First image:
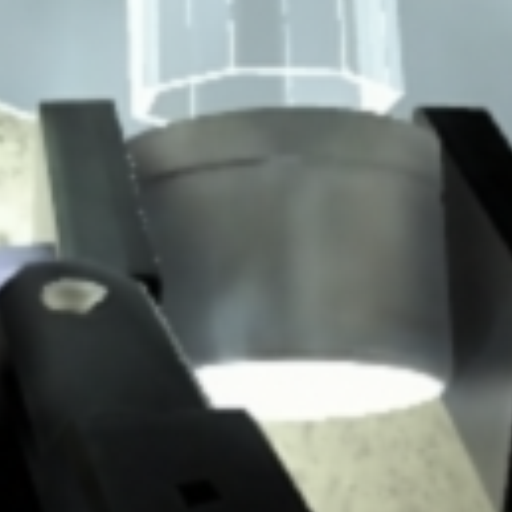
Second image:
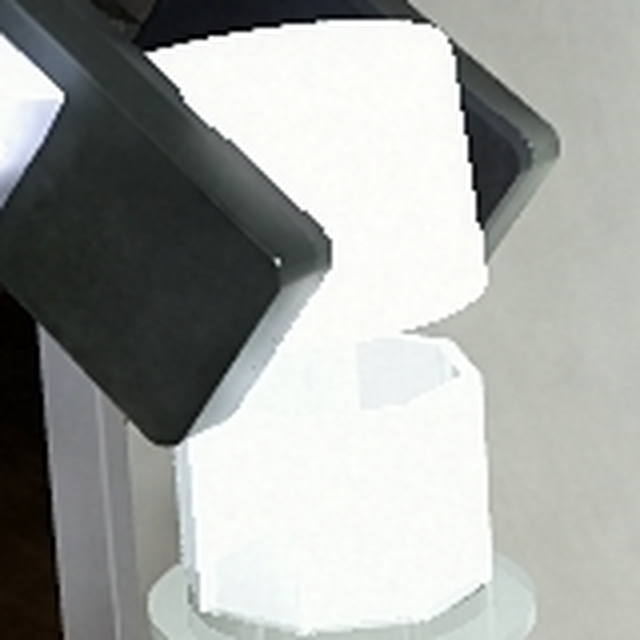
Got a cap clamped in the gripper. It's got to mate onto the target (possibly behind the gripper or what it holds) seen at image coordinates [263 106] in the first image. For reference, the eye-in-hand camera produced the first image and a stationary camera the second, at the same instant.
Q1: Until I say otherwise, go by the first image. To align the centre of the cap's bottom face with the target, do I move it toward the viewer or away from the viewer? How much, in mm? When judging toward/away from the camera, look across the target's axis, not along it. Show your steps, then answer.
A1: The first image: leading end at [269, 160], target at [263, 106]
The second image: leading end at [298, 303], target at [321, 372]
Let g be the gap along the axis, d the offset away from the first image's camera, and s the offset to the right in the first image
s ≈ 0.4 mm
In the first image it looks 5.1 mm out along the axis: 0.97 g + 0.25 d = 5.1
In the second image it looks -1.6 mm across the axis (right is positive): 0.92 d + 0.4 s = -1.6
Solving: g = 5.8 mm, d = -1.9 mm
So: away, 1.9 mm
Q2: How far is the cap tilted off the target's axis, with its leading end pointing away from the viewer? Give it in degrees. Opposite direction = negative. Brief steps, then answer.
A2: If it were straight, the cap would be seen about 77° from end-on
It's seen about 72° from end-on
Its back end leans 77 - 72 = 5° toward the viewer, so its leading end points away from the viewer
So: 5
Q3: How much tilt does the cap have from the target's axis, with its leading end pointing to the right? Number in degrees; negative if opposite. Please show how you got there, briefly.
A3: Leading end at [269, 160]
20 mm back along its center line: [283, 375]
If it were straight, that would be at [279, 378]
The difference has a component of 3.6 px to the right
At about 11.23 px/mm, that's 3.6 / 11.23 = 0.3 mm
Its back end leans asin(0.3 / 20) = 1° that way, so its leading end points to the left
So: -1
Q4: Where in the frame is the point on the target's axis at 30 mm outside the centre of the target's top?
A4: [277, 428]
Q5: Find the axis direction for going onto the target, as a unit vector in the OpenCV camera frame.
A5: [0.00, -0.94, 0.35]
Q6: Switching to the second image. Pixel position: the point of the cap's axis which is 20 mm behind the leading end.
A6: [267, 71]
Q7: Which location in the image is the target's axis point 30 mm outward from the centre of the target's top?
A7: [300, 22]
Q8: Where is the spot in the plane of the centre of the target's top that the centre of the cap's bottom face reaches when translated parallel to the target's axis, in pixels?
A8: [302, 368]
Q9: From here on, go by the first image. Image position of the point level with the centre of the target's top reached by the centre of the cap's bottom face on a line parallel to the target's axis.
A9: [267, 100]
